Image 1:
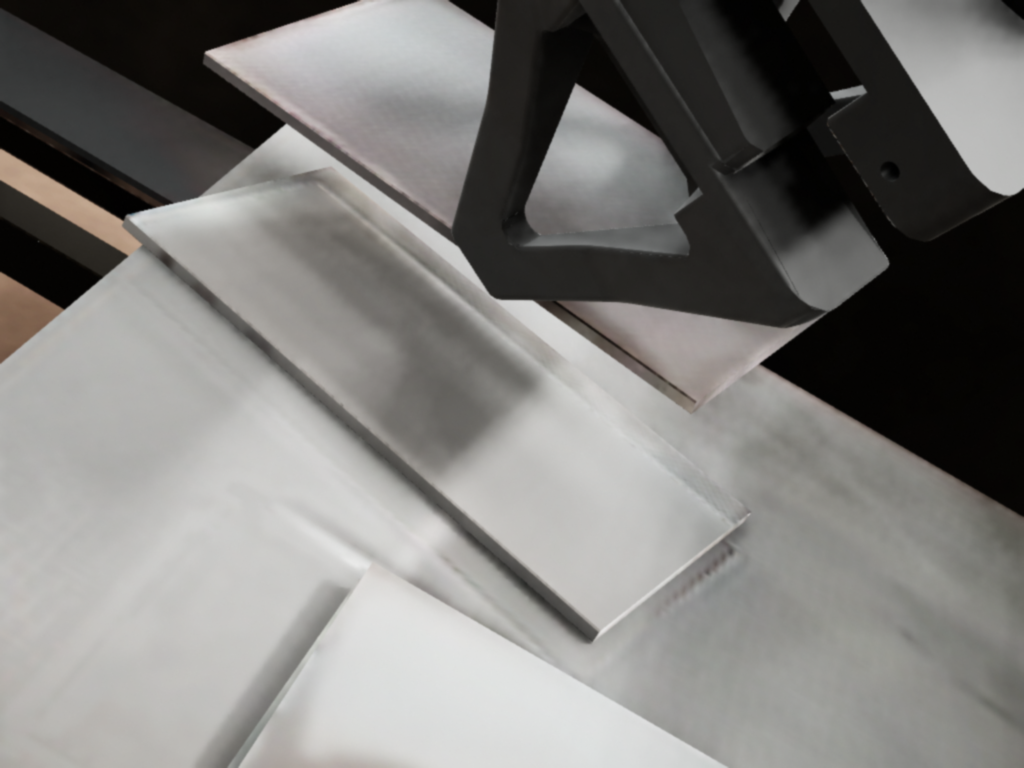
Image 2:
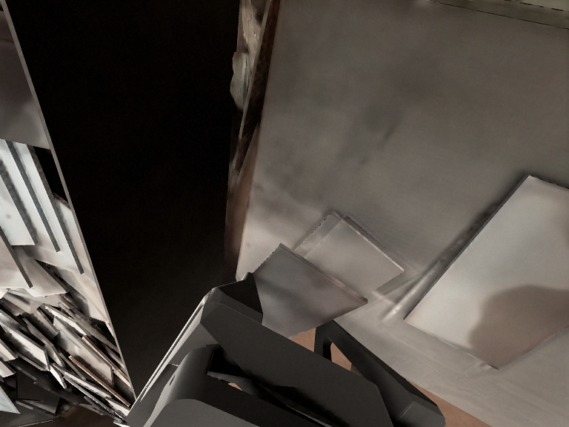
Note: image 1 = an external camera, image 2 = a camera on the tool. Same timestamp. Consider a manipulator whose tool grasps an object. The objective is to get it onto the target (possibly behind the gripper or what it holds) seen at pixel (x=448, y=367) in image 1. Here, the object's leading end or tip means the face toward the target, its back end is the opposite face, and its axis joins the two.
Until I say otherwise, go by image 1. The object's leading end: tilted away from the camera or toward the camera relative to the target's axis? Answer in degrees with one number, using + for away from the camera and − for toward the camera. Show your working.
Leading end at [534, 175]
10 mm back along its center line: [549, 130]
If it were straight, that would be at [558, 130]
The difference has a component of 3.1 px toward the camera
At about 2.11 px/mm, that's 3.1 / 2.11 = 1.5 mm
Its back end leans asin(1.5 / 10) = 9° that way, so its leading end points away from the camera
=> 9
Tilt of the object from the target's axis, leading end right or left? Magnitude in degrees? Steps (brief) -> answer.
Leading end at [534, 175]
10 mm back along its center line: [549, 130]
If it were straight, that would be at [558, 130]
The difference has a component of 8.6 px left
At about 5.52 px/mm, that's 8.6 / 5.52 = 1.6 mm
Its back end leans asin(1.6 / 10) = 9° that way, so its leading end points right
=> Right, 9°
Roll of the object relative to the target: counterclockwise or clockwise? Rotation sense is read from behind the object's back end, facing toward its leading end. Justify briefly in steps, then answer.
Across its leading end, its midline runs from [316, 26] to [784, 345]
Matched to the target, that would run from [311, 28] to [788, 341]
So it's rolled about 2° clockwise
=> Clockwise
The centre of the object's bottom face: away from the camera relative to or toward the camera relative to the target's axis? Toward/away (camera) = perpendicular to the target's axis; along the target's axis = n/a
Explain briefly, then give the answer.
Image 1: leading end at [534, 175], target at [448, 367]
Image 2: leading end at [277, 304], target at [317, 282]
Let g be the gap along the axis, d the offset away from image 1's camera, and s the offset to the right in image 1
s ≈ -2.8 mm
In image 1 it looks 38.9 mm out along the axis: 0.85 g + 0.52 d = 38.9
In image 2 it looks -18.6 mm across the axis (right is positive): -1.0 d - 0.06 s = -18.6
Solving: g = 34.3 mm, d = 18.8 mm
=> Away
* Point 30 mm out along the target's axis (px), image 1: [517, 239]
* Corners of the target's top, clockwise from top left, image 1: [123, 214], [332, 165], [754, 511], [600, 633]
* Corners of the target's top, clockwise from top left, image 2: [331, 211], [404, 271], [308, 332], [258, 289]
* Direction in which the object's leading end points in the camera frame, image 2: [0.30, -0.60, 0.74]
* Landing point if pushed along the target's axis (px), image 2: [295, 274]
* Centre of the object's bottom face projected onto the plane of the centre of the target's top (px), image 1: [458, 316]
